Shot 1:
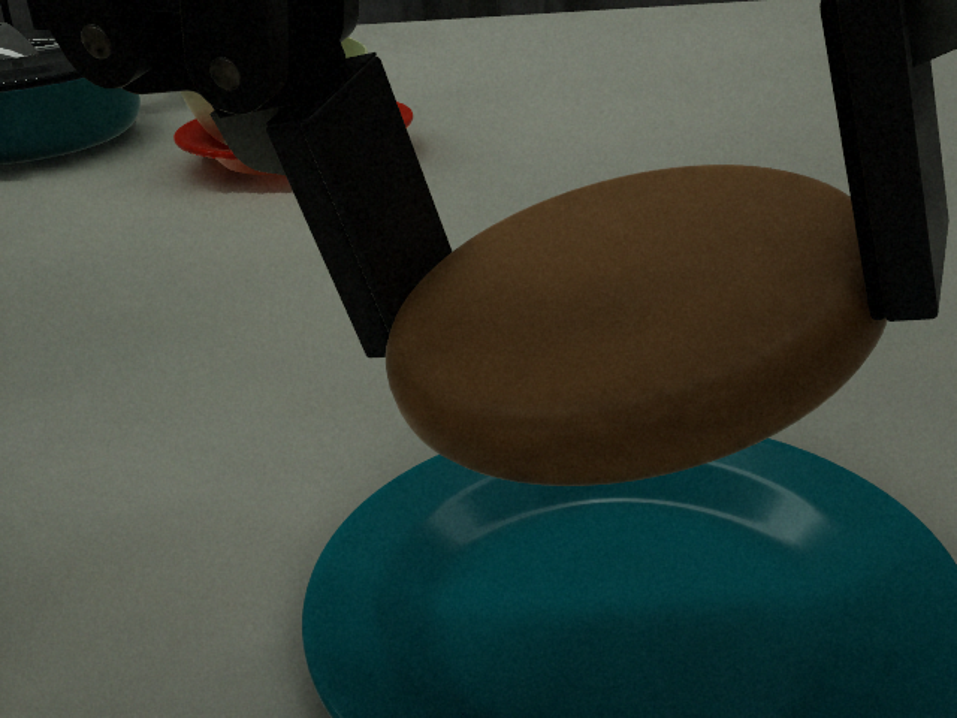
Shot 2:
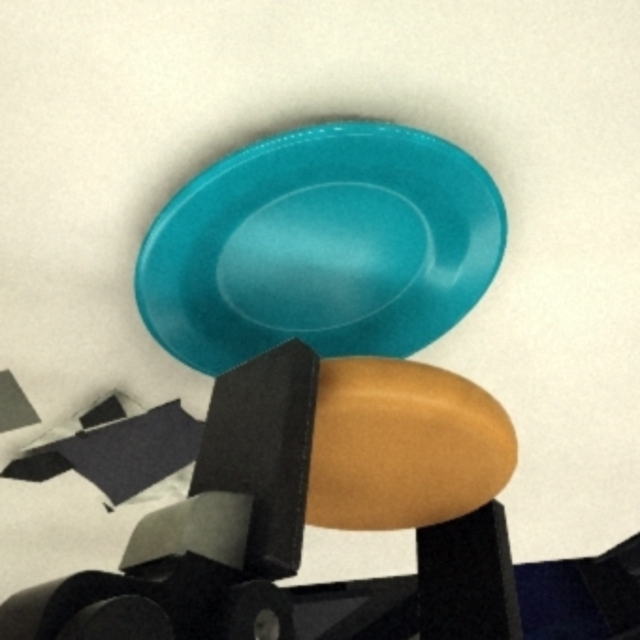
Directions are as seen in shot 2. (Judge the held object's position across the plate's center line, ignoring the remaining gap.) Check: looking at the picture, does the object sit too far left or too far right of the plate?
Too far left
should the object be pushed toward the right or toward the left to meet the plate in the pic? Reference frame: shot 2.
toward the right
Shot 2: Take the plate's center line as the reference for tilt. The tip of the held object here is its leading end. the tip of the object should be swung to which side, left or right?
left
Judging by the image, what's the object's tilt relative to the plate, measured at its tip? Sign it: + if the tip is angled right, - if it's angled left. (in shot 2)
14°
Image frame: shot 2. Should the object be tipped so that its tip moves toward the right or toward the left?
Its tip should move toward the left.
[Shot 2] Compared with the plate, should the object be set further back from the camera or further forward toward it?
Further forward
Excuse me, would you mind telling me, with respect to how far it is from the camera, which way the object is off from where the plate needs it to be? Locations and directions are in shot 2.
Too far from the camera
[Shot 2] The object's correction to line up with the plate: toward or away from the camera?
Toward
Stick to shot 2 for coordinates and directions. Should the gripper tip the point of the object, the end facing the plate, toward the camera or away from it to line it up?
Toward the camera
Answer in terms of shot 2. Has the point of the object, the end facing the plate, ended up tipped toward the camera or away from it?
Away from it
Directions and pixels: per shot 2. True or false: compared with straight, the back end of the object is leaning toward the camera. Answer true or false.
true
